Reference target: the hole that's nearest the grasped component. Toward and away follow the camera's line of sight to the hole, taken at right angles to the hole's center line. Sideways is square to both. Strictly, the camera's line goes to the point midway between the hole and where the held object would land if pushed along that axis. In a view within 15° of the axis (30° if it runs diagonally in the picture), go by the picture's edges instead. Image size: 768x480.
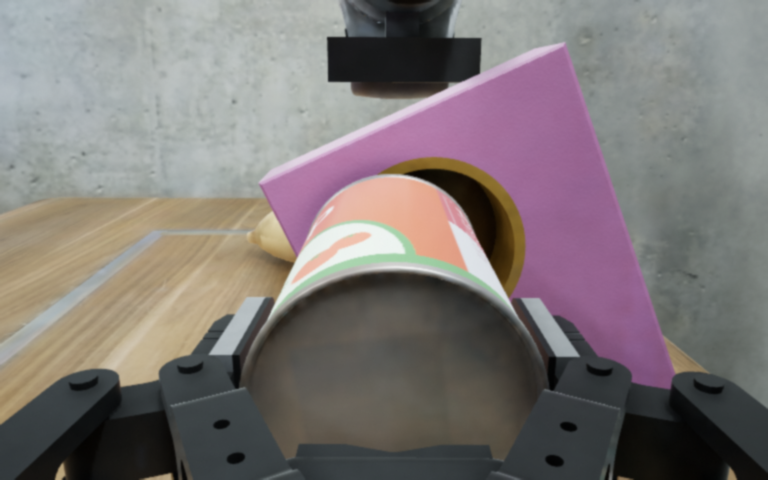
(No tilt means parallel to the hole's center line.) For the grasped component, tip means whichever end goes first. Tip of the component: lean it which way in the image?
Left
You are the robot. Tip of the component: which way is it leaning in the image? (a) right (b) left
a
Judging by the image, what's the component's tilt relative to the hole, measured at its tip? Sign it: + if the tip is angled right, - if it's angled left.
4°
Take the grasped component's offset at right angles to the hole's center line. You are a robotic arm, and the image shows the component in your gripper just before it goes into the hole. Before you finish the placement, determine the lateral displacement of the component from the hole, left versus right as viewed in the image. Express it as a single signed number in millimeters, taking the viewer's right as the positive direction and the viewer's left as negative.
-15 mm
